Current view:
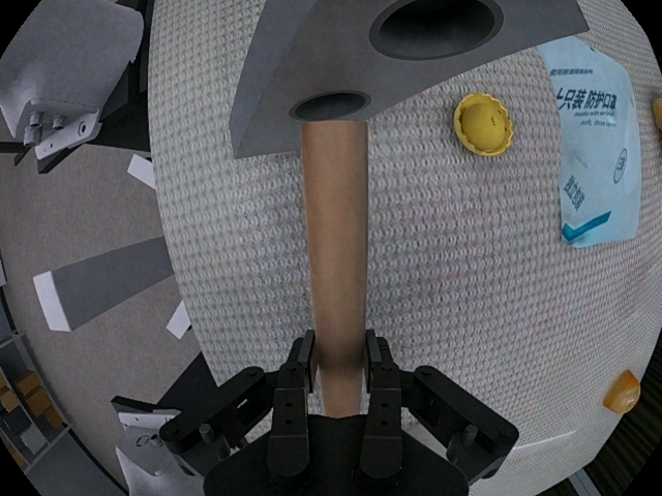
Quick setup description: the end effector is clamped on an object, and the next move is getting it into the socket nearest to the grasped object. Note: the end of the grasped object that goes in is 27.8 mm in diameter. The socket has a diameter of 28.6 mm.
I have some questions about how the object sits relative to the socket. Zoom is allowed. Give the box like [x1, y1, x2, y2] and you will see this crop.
[100, 0, 470, 370]
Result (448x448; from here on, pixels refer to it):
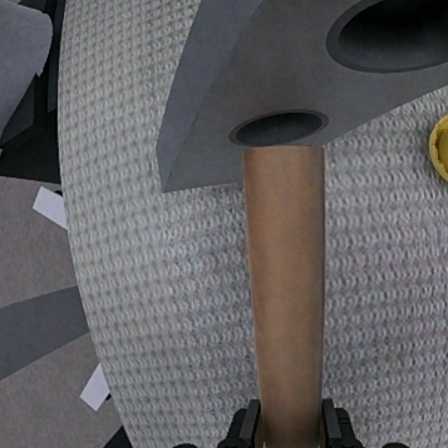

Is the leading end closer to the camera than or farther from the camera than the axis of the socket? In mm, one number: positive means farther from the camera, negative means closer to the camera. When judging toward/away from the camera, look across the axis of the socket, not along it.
5

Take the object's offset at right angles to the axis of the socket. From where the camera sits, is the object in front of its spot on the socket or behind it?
behind

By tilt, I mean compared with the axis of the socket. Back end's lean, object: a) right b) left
b

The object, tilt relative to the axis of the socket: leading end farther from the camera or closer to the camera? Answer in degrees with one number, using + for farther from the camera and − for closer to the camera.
-12

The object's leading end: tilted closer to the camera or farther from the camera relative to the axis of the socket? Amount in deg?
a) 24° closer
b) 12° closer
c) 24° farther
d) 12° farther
b
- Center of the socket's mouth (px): (279, 129)
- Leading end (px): (283, 148)
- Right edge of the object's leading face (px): (324, 147)
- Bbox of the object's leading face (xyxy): [242, 145, 324, 151]
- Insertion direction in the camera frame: [-0.18, -0.97, -0.19]
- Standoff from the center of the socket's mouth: 5 mm
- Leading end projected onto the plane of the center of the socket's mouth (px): (280, 134)
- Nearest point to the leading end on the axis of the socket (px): (282, 144)
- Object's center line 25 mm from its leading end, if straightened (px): (296, 219)
